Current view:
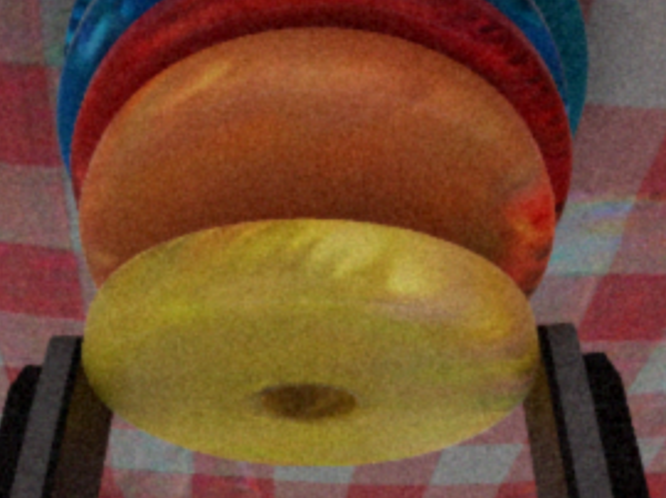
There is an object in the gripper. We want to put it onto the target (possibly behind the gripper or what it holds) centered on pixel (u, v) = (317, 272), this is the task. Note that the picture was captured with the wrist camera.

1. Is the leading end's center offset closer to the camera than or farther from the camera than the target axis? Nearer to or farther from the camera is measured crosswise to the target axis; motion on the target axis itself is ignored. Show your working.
Leading end at (311, 331), target at (317, 272)
Gap along the axis ≈ 8.8 mm
Pushed straight on, it lands at (310, 294)
Its miss has a component of 21.7 px farther from the camera
Scale that way ≈ 3.63 px/mm
Offset = 21.7 / 3.63 = 6.0 mm
=> Farther
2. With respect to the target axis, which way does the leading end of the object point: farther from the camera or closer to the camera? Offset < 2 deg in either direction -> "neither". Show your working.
If it were straight, the object would be seen about 52° from end-on
It's seen about 63° from end-on
Its rear end leans 63 - 52 = 11° farther from the camera, so its leading end points closer to the camera
=> Closer
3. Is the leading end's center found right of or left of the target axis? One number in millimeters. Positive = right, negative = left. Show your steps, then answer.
Leading end at (311, 331), target at (317, 272)
Gap along the axis ≈ 8.8 mm
Pushed straight on, it lands at (310, 294)
Its miss has a component of 6.7 px left
Scale that way ≈ 5.53 px/mm
Offset = 6.7 / 5.53 = 1.2 mm
=> -1.2
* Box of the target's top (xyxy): [84, 80, 548, 400]
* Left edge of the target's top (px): (86, 268)
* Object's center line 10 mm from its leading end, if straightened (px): (311, 376)
